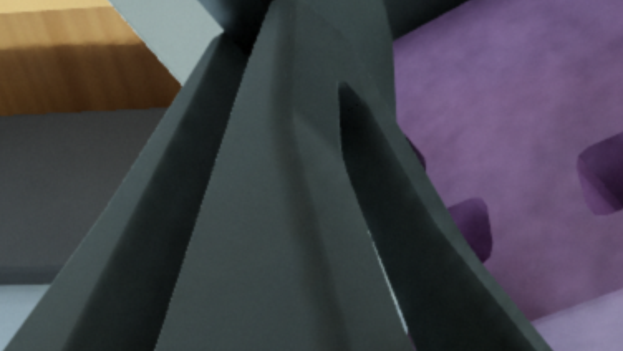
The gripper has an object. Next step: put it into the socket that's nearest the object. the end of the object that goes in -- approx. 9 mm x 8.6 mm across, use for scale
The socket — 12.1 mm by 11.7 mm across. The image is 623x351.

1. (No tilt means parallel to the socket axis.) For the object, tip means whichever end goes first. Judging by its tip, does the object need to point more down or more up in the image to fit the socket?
up
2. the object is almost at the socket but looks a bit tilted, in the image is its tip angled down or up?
its tip is angled down.
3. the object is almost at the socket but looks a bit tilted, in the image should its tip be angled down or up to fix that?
its tip should be angled up.
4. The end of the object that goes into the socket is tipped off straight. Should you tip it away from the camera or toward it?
away
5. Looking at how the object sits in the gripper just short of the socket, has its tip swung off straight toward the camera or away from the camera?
Its tip has swung 8° toward the camera.
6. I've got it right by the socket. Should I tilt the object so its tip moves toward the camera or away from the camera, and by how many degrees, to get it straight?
Tip away from the camera, 8°
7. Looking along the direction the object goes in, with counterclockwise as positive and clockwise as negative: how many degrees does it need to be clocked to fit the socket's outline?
-4°
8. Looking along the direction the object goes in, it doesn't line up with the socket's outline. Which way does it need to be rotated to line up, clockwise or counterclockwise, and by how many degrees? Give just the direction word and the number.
clockwise 4
